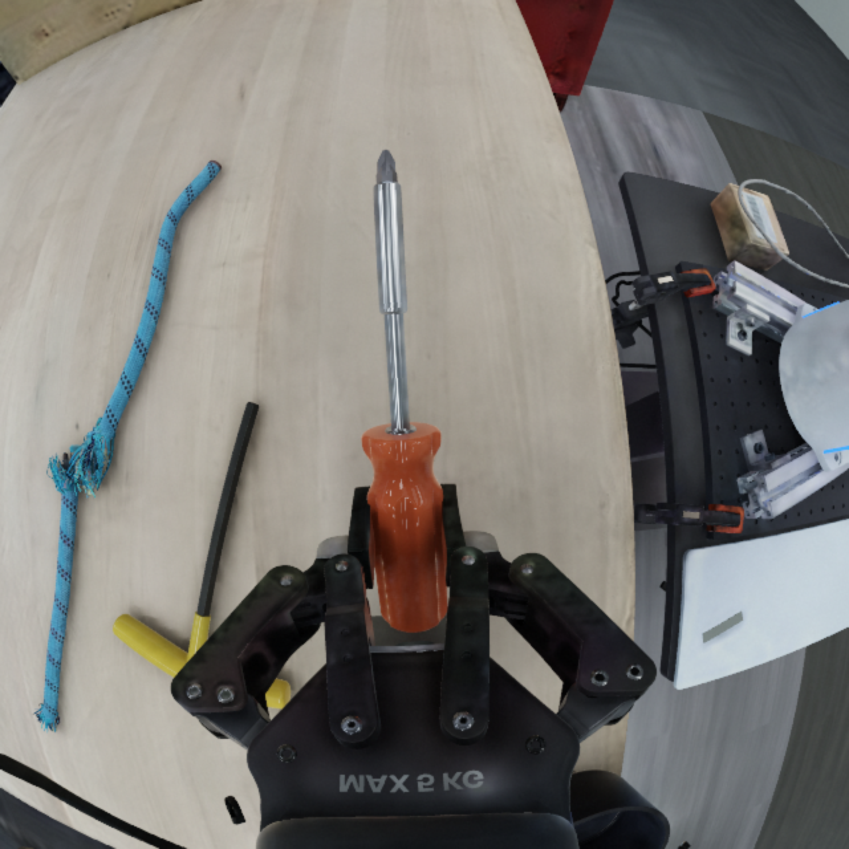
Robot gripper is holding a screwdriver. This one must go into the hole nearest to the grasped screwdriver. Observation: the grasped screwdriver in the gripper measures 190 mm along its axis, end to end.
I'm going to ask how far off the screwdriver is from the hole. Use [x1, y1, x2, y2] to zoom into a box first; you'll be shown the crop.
[210, 360, 620, 770]
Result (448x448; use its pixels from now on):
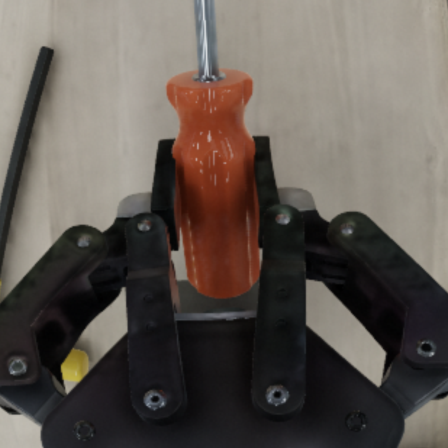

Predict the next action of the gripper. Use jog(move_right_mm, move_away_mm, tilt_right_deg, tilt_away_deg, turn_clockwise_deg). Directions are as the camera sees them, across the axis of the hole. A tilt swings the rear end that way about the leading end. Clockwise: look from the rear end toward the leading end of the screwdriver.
jog(-2.0, -20.0, -1, 0, 0)

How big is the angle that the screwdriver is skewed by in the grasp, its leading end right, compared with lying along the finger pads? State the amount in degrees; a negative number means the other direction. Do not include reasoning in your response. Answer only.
0
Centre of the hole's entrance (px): x=225, y=332
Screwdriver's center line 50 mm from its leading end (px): x=215, y=172
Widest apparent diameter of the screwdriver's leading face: 65 px
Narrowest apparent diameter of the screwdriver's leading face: 39 px
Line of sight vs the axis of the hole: 45°
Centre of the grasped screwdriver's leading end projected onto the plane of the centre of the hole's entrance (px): x=226, y=299
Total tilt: 1°
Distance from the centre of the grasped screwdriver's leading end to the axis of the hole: 20 mm
